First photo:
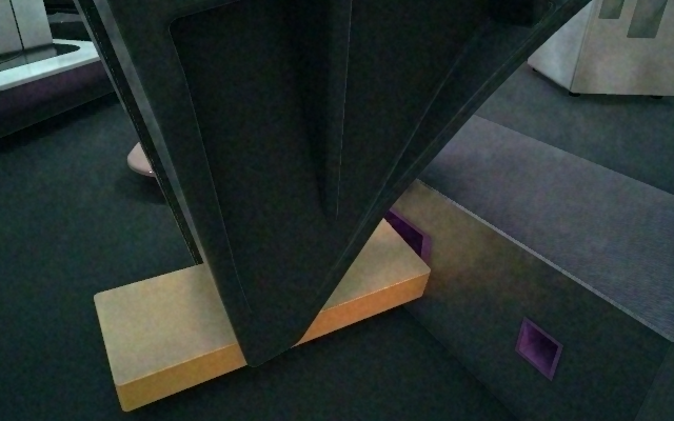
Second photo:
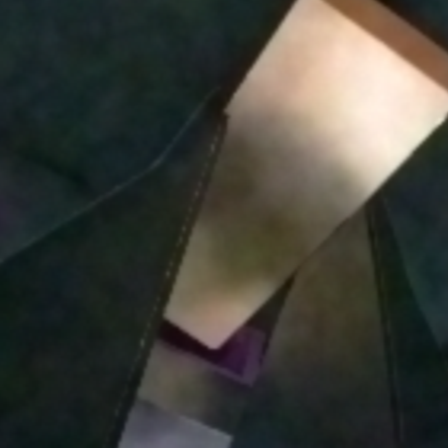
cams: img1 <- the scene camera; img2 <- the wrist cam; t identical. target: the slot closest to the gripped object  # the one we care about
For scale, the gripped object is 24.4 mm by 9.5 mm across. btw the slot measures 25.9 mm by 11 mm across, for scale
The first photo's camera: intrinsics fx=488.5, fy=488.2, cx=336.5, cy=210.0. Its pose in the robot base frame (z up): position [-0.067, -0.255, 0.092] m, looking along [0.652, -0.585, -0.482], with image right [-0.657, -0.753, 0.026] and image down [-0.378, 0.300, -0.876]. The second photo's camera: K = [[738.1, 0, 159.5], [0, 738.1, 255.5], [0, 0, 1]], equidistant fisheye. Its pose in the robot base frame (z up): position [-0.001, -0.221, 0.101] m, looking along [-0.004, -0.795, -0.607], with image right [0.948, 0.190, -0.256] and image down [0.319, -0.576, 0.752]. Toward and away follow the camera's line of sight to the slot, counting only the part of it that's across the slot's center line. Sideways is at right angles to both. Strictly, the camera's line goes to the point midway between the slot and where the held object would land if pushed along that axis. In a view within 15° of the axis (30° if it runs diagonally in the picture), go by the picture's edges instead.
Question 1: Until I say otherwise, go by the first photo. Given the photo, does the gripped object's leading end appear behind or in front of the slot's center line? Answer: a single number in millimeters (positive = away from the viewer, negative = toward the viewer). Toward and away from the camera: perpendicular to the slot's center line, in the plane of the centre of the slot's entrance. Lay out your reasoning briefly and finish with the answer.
The first photo: leading end at (401, 253), slot at (392, 231)
The second photo: leading end at (173, 300), slot at (192, 328)
Let g be the gap along the axis, d the offset away from the first photo's camera, and s the offset downward in the first photo
s ≈ 6.5 mm
In the first photo it looks -0.6 mm out along the axis: 0.85 g + 0.53 d - 0.01 s = -0.6
In the second photo it looks -6.8 mm across the axis (right is positive): 0.46 d - 0.89 s = -6.8
Solving: g = 0.7 mm, d = -2.2 mm
=> -2.2
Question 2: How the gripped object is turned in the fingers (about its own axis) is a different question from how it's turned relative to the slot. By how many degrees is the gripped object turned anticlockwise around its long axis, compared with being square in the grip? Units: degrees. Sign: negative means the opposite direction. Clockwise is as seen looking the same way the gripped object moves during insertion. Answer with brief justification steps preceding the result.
Across its leading end, its midline runs from (377, 225) to (428, 283)
Square in the fingers, that would run from (376, 232) to (429, 276)
So it's rolled about 11° clockwise
=> -11
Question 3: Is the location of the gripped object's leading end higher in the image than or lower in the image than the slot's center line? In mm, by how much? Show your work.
Leading end at (401, 253), slot at (392, 231)
Gap along the axis ≈ 0.8 mm
Pushed straight in, it lands at (403, 252)
Its miss has a component of 23.5 px toward the bottom of the picture
Scale that way ≈ 3.61 px/mm
Offset = 23.5 / 3.61 = 6.5 mm
=> Lower, 6.5 mm
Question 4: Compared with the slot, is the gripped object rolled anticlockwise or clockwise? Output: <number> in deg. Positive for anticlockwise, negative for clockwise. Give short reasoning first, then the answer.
Across its leading end, its midline runs from (377, 225) to (428, 283)
Matched to the slot, that would run from (376, 232) to (429, 276)
So it's rolled about 11° clockwise
=> -11
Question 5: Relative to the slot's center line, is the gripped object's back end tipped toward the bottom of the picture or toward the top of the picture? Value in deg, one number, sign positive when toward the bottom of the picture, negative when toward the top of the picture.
1
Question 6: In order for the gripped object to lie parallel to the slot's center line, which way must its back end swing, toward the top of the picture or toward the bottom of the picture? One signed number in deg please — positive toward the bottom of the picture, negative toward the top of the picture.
-1
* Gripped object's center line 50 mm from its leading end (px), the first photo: (225, 311)
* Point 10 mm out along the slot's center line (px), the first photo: (362, 239)
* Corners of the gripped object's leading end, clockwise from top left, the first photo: (379, 213), (432, 270), (424, 295), (374, 237)
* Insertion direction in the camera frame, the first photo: [0.87, -0.22, 0.44]
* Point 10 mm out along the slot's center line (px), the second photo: (214, 306)
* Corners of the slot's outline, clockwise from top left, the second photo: (142, 280), (253, 332), (242, 377), (126, 324)
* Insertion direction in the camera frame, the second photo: [-0.38, 0.50, 0.78]
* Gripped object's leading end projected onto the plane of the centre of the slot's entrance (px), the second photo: (171, 302)
